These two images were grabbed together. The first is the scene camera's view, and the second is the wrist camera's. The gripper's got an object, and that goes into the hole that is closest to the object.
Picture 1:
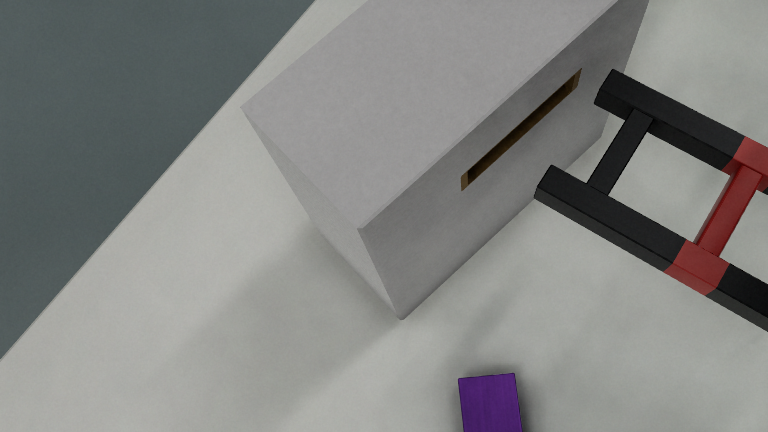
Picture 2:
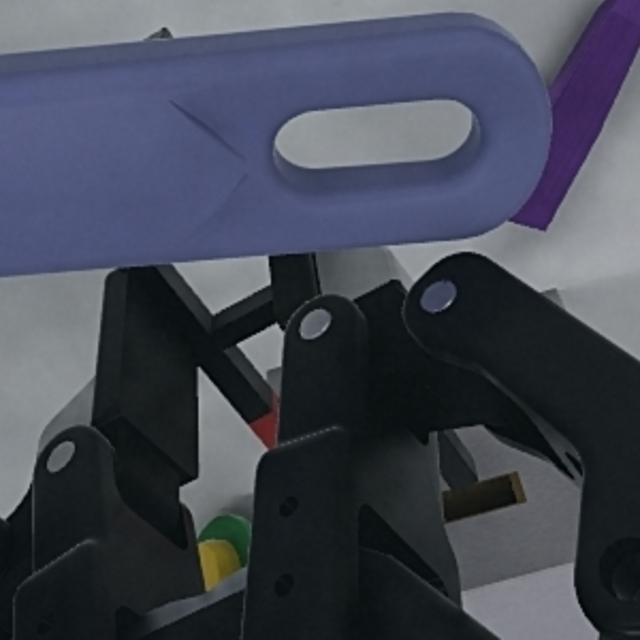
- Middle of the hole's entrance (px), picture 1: x=521, y=130
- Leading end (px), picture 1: x=572, y=132
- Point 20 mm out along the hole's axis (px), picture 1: x=589, y=189
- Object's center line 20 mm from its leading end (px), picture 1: x=659, y=179
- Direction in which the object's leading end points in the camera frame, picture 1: [-0.83, -0.51, 0.24]
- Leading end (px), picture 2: x=410, y=501
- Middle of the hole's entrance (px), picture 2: x=441, y=508
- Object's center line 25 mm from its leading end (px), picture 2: x=351, y=424
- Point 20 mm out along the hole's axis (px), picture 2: x=419, y=445
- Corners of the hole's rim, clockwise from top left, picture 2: x=368, y=513, x=509, y=474, x=517, y=502, x=372, y=542
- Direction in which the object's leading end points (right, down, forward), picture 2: [0.51, 0.77, 0.38]
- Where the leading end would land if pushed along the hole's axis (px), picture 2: x=420, y=529
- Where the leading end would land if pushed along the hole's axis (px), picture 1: x=540, y=105
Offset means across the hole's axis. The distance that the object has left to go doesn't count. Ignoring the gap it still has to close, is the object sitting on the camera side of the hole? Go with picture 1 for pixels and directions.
Yes
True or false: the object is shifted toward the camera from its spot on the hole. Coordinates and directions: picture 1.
True
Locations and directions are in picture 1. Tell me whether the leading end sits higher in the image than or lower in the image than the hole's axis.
Higher
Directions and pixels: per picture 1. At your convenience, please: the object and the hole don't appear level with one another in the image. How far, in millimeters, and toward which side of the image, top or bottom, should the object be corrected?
Toward the bottom, 6.7 mm
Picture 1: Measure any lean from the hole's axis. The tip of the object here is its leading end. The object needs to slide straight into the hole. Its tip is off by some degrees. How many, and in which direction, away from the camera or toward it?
8.1 degrees, toward the camera.
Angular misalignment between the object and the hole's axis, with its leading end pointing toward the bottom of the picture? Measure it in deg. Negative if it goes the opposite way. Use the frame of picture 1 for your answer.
12.0
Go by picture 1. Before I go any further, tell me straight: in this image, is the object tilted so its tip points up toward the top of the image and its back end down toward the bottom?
No
